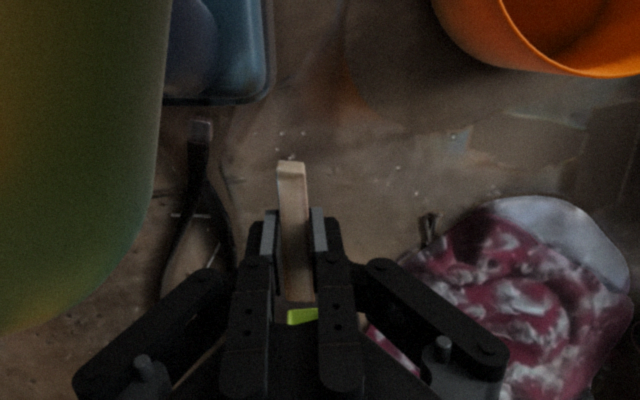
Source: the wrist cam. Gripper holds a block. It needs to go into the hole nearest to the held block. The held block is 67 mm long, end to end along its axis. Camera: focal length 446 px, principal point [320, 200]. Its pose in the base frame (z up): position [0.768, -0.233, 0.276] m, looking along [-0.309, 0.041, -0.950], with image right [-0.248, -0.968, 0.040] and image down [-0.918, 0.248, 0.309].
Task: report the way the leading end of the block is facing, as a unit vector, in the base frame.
[-0.98, 0.21, -0.01]
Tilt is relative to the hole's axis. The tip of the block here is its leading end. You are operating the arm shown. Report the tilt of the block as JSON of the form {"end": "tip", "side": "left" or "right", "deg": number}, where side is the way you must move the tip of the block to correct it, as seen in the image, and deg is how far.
{"end": "tip", "side": "right", "deg": 6}
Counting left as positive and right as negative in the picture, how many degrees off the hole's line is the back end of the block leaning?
-6°
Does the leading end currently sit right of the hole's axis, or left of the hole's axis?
left
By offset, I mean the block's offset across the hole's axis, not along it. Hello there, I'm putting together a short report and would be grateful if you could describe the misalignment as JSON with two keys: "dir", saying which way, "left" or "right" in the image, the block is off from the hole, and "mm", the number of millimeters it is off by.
{"dir": "left", "mm": 0.8}
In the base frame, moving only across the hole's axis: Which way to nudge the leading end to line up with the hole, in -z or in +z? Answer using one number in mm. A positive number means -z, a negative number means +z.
-1.6
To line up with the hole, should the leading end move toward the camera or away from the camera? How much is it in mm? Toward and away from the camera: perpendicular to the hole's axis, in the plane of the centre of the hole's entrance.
toward, 1.7 mm
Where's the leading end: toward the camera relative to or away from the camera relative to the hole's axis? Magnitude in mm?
away, 1.7 mm
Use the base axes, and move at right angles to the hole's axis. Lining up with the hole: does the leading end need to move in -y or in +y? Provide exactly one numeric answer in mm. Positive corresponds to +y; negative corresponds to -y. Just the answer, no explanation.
-1.0
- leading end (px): [300, 294]
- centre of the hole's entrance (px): [307, 322]
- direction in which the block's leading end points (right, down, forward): [0.04, 0.95, 0.32]
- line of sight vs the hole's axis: 57°
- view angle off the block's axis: 60°
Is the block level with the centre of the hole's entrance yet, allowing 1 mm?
no
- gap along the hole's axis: 15.7 mm
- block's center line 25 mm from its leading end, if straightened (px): [292, 249]
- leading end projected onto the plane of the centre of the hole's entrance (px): [305, 321]
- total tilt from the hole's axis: 6°
